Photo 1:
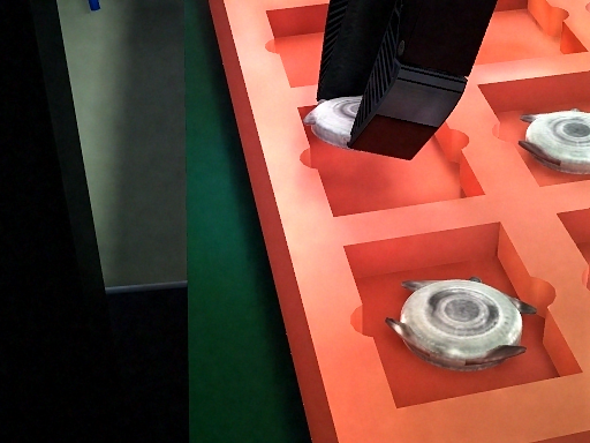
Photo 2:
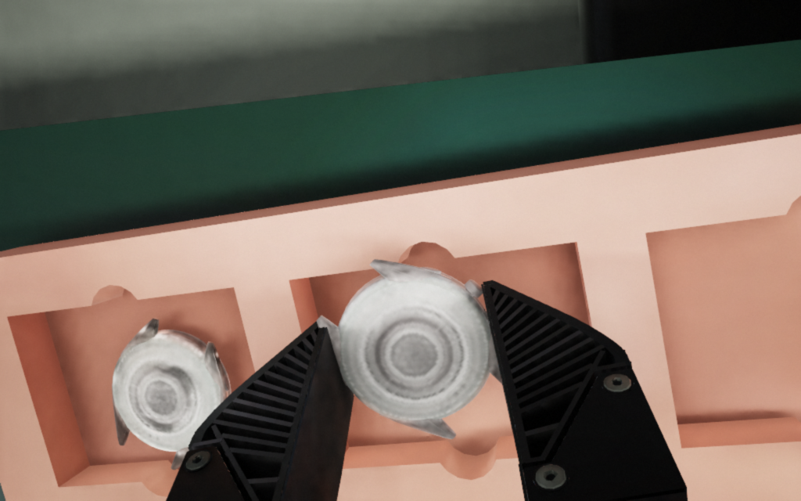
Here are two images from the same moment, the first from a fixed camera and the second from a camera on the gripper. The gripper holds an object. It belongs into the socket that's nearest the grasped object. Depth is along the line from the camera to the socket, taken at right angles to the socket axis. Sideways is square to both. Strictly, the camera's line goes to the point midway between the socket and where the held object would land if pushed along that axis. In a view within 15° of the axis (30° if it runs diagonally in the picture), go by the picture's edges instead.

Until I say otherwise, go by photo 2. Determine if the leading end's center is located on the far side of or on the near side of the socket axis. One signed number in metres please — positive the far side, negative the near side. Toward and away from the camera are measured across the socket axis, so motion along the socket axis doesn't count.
-0.0054
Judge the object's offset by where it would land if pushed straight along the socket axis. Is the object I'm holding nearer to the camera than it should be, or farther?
It's nearer than it should be.
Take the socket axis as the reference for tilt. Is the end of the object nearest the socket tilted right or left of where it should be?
left
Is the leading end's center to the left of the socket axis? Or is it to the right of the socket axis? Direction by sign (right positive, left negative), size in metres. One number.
-0.0106
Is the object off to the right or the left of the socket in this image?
The left
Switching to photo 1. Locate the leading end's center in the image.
(362, 134)
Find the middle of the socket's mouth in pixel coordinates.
(385, 149)
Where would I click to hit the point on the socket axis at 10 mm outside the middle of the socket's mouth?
(385, 128)
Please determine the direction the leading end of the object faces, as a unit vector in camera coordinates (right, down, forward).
[-0.06, 0.89, 0.46]
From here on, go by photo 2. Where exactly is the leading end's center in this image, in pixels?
(415, 340)
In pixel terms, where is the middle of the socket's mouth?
(446, 362)
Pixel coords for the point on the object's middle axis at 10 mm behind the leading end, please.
(413, 354)
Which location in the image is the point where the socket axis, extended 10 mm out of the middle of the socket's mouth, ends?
(441, 373)
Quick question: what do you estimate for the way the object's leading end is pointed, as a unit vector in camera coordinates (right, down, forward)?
[0.06, -0.23, 0.97]
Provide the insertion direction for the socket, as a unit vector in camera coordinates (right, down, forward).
[0.20, -0.14, 0.97]
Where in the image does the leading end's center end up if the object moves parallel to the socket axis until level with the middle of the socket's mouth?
(422, 329)
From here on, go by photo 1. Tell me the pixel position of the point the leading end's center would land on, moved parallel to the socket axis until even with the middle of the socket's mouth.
(362, 159)
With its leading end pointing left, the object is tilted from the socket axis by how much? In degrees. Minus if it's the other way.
4.7
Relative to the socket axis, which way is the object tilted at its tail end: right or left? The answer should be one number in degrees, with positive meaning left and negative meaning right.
-4.7
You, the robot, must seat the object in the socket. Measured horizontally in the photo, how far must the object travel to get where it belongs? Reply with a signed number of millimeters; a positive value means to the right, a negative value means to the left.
+9.1 mm
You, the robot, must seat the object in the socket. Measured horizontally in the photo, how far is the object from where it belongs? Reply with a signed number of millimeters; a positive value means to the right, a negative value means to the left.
-9.1 mm
